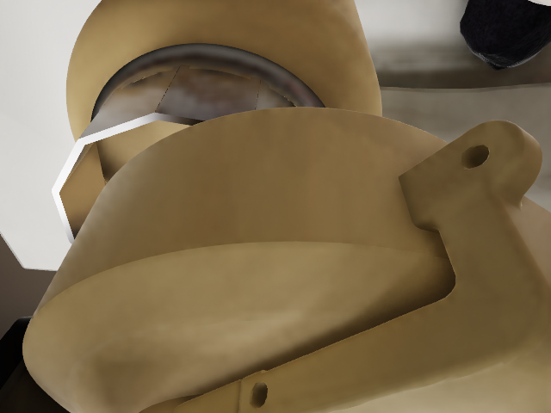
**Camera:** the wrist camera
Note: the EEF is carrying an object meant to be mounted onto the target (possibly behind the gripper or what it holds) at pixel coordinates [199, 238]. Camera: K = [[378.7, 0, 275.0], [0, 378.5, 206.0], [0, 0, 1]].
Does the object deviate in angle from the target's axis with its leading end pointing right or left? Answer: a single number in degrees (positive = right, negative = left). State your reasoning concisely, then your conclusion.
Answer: Leading end at [294, 284]
10 mm back along its center line: [294, 338]
If it were straight, that would be at [293, 338]
The difference has a component of 1.0 px right
At about 6.37 px/mm, that's 1.0 / 6.37 = 0.2 mm
Its back end leans asin(0.2 / 10) = 1° that way, so its leading end points left
So: -1

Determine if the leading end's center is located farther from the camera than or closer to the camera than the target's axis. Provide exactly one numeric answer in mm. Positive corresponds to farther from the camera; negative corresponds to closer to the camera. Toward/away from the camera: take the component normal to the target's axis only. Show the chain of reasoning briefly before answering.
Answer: Leading end at [294, 284], target at [199, 238]
Gap along the axis ≈ 17.0 mm
Pushed straight on, it lands at [296, 215]
Its miss has a component of 36.6 px closer to the camera
Scale that way ≈ 3.12 px/mm
Offset = 36.6 / 3.12 = 11.7 mm
So: -11.7

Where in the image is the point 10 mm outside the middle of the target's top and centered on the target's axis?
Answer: [189, 275]

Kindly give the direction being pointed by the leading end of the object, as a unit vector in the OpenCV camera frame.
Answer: [0.04, -0.70, 0.72]

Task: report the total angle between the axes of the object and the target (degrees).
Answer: 1
